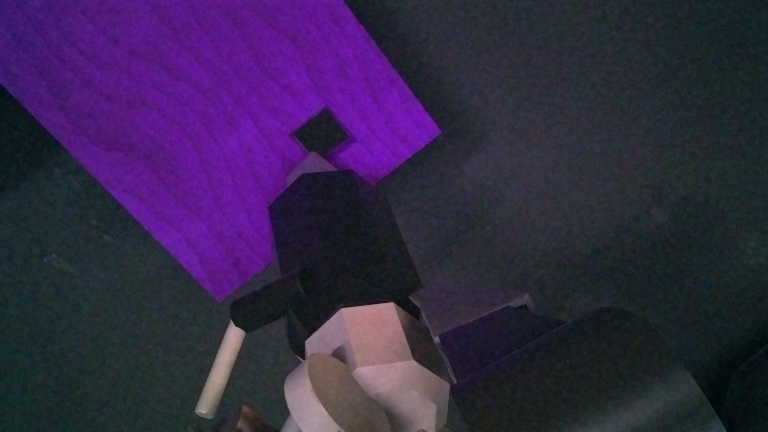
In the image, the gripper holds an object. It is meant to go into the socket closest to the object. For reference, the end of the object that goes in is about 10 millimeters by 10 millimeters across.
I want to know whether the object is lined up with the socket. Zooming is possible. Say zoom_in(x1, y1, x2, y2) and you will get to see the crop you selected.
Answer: zoom_in(220, 50, 430, 260)
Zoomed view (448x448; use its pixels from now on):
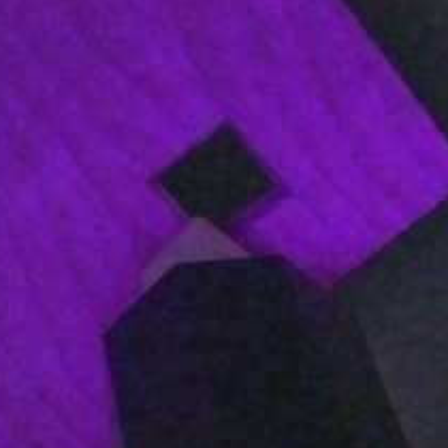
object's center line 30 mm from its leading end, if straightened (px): (224, 350)

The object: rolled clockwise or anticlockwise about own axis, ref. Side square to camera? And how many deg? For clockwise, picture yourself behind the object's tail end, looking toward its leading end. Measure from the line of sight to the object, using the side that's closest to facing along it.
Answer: anticlockwise, 32°
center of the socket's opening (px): (218, 190)
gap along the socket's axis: 3.5 mm

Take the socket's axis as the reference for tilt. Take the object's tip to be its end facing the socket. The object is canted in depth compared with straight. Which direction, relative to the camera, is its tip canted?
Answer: Toward the camera

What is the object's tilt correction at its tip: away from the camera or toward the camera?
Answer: The tip needs 11° away from the camera.
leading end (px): (196, 253)
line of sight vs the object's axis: 31°

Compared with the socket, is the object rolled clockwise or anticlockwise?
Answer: anticlockwise

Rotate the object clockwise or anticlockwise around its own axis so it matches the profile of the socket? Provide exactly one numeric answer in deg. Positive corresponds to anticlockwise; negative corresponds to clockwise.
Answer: -9
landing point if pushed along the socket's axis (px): (193, 243)
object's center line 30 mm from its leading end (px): (239, 397)
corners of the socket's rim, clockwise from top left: (147, 183), (227, 121), (288, 197), (209, 257)
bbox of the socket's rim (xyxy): [147, 121, 288, 257]

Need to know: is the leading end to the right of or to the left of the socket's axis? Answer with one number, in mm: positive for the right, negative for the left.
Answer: -4.6

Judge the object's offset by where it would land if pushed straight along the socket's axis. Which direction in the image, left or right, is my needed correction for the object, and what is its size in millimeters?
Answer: Right, 4.6 mm

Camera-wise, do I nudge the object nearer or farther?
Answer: nearer

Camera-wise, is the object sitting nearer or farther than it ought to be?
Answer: farther
